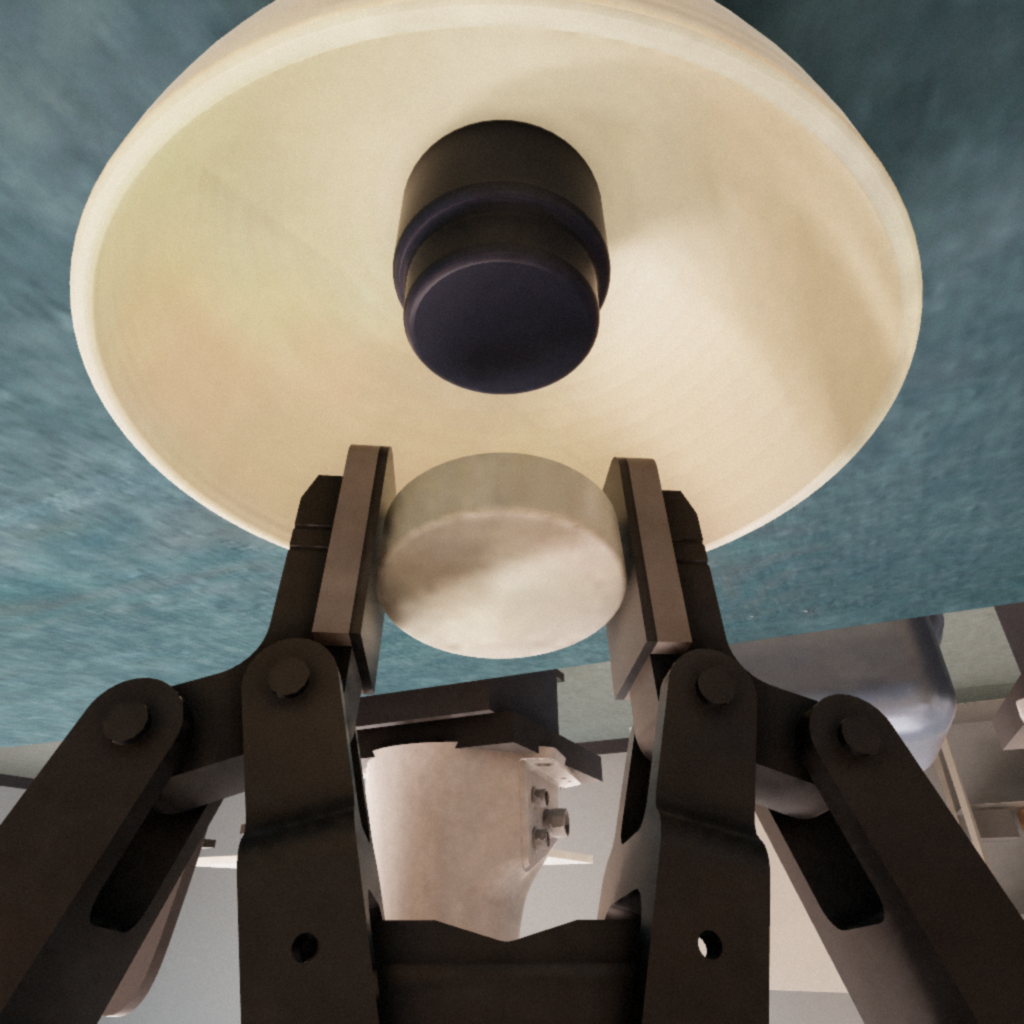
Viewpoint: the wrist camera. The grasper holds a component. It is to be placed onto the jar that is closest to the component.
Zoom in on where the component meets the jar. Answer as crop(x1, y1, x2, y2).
crop(160, 120, 780, 740)
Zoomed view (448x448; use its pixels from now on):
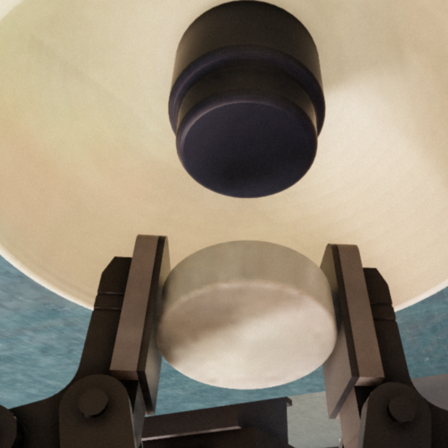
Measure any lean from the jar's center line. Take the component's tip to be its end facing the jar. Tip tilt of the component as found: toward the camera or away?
As found, the tip is tilted 12° away from the camera.
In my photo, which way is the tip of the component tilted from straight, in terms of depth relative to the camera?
Away from the camera
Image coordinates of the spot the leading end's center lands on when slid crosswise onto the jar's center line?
(246,263)
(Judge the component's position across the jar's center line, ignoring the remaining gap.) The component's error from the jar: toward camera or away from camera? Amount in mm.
Away from camera, 16.6 mm.
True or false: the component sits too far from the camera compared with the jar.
True
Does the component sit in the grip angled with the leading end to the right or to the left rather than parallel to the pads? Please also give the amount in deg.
0°
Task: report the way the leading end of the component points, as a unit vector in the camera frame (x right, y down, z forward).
[-0.02, -0.73, 0.68]
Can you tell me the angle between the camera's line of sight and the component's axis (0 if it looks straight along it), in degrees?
49°
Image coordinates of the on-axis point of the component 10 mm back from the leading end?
(247,334)
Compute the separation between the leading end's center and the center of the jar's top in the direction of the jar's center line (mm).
31.3 mm
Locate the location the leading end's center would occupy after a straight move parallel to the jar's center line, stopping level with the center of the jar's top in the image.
(246,200)
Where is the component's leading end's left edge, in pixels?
(162,301)
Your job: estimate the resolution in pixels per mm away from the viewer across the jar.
3.1
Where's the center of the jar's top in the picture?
(246,154)
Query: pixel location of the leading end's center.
(246,301)
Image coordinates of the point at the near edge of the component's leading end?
(246,238)
